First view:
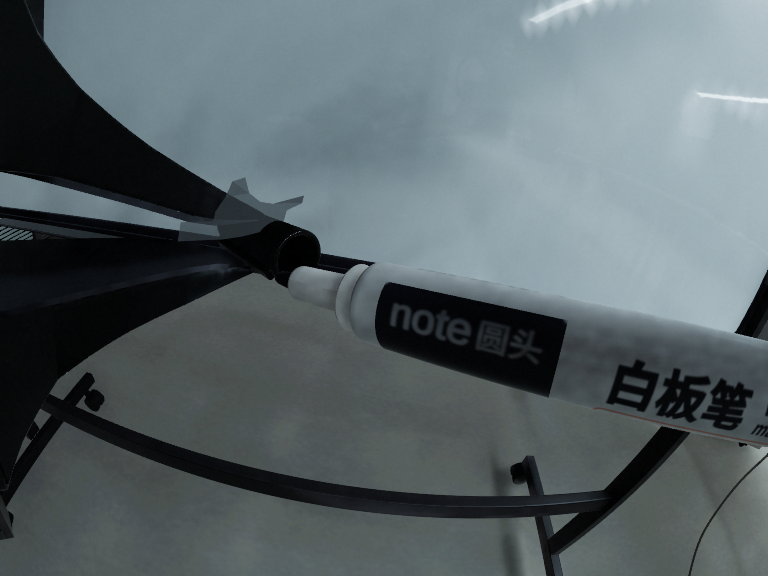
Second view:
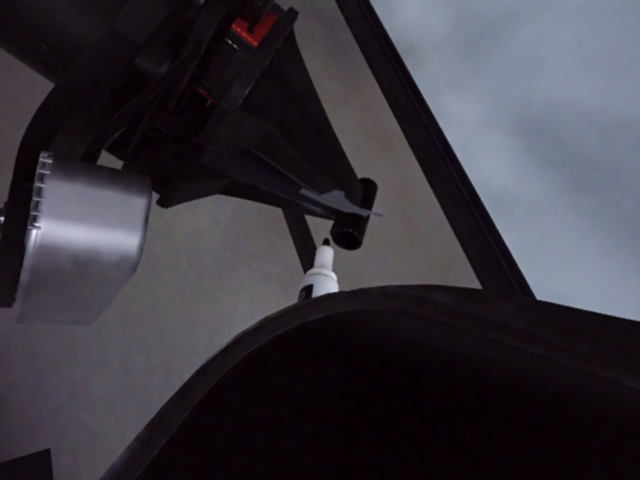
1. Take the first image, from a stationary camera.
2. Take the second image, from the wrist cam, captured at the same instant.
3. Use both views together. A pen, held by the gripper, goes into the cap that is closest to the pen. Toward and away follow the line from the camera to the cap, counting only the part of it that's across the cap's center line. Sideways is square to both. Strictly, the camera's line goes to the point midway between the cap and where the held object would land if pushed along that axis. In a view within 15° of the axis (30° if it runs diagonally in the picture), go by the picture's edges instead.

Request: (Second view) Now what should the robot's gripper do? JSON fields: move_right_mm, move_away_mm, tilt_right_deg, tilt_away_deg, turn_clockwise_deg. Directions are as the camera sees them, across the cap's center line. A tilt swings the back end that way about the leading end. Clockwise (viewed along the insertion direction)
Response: {"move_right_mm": 8.3, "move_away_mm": -0.5, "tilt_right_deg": -10, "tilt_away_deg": 8, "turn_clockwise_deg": 0}
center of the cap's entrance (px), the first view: (298, 258)
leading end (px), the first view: (276, 276)
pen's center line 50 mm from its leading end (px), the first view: (499, 333)
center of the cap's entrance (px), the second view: (346, 240)
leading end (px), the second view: (327, 238)
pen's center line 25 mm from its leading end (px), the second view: (320, 282)
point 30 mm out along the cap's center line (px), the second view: (326, 295)
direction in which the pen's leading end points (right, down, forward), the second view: [0.12, -0.70, 0.71]
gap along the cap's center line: 2.7 mm
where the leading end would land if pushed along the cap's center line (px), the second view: (328, 234)
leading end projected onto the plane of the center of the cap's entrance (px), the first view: (270, 272)
